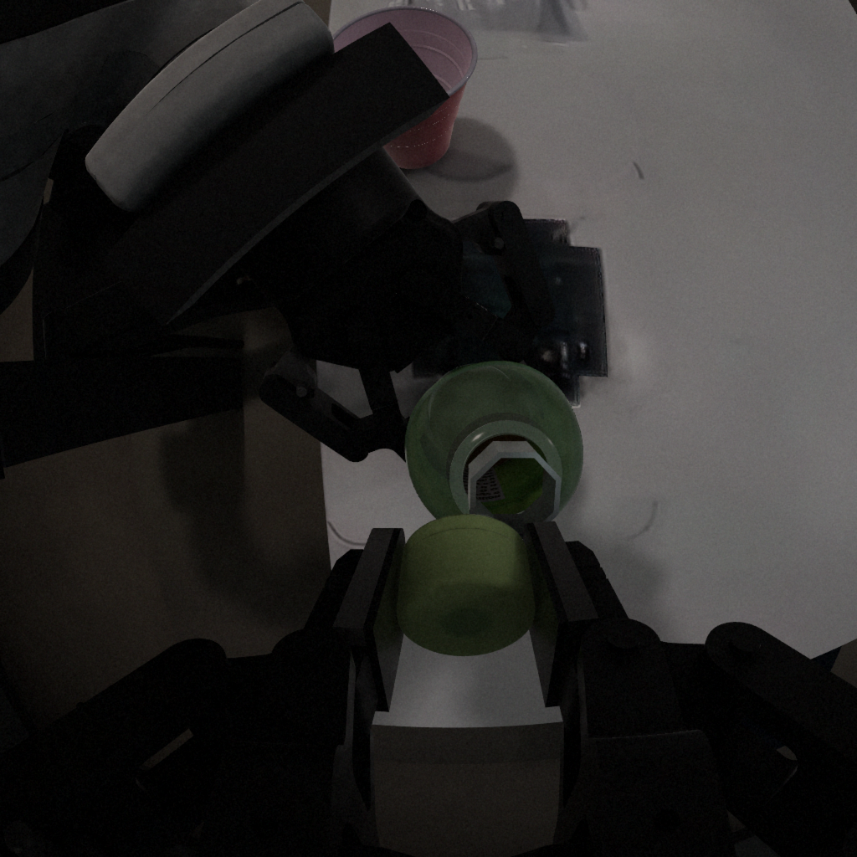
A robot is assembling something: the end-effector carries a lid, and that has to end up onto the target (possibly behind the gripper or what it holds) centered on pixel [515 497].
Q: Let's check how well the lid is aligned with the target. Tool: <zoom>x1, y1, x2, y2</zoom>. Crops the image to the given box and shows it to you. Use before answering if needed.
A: <zoom>260, 300, 610, 650</zoom>
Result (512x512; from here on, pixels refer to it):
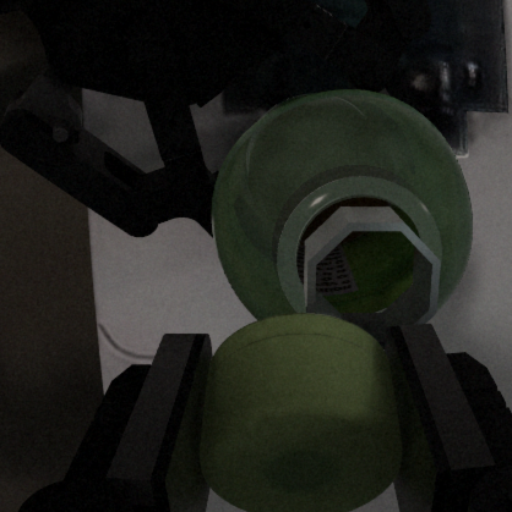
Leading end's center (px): x=299, y=382

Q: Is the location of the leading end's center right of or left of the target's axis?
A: Left

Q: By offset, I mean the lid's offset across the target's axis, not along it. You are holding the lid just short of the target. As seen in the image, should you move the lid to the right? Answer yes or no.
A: Yes
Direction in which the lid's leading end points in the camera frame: [0.05, -0.47, 0.88]

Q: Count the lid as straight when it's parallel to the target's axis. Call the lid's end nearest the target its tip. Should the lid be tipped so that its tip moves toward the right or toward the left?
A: Its tip should move toward the left.

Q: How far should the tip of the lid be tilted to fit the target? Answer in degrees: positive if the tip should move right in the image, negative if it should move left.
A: -4°
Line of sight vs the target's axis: 20°
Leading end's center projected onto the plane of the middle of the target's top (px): x=298, y=361
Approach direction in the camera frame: [0.06, -0.15, 0.99]

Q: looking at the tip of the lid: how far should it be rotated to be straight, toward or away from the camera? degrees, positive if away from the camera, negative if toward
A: +19°

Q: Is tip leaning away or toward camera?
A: toward
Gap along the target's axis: 8 mm
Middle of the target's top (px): x=374, y=288

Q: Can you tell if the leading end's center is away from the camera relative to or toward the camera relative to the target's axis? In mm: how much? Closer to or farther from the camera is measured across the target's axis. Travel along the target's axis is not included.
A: Away, 10 mm

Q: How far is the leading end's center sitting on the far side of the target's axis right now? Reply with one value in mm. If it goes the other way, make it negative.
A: 10
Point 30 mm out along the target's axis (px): x=407, y=363
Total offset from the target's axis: 18 mm
